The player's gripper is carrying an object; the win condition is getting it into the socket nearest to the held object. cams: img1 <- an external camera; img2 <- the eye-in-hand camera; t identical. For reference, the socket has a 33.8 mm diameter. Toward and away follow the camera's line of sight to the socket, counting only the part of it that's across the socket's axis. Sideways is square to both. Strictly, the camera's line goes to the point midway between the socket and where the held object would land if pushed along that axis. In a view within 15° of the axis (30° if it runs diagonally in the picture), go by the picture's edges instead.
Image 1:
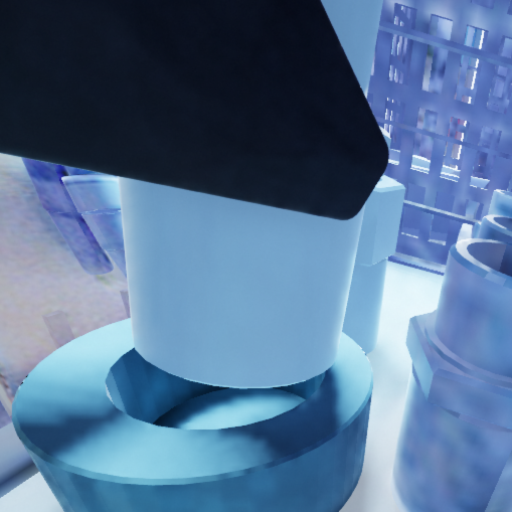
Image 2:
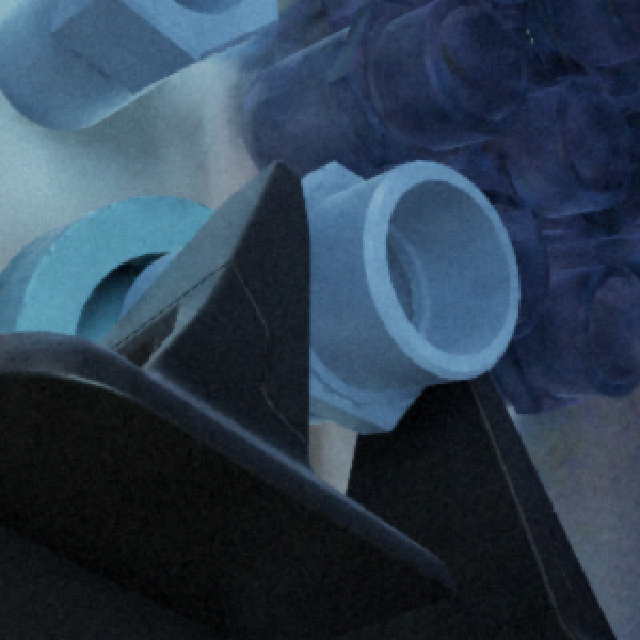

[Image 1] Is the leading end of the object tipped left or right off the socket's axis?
Left

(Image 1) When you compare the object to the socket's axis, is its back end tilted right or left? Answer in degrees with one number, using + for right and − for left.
7.5

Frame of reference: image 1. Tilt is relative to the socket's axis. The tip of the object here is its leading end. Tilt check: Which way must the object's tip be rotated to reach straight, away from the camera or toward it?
The tip must be rotated 3.3° away from the camera.
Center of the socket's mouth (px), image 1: (230, 366)
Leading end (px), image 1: (248, 344)
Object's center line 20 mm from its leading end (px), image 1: (255, 234)
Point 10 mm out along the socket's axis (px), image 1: (223, 319)
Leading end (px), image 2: (201, 343)
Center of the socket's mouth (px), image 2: (168, 353)
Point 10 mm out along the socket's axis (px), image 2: (197, 352)
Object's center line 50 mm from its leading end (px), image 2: (417, 277)
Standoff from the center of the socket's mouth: 5.5 mm
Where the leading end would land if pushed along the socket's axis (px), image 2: (186, 344)
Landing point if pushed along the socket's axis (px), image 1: (251, 368)
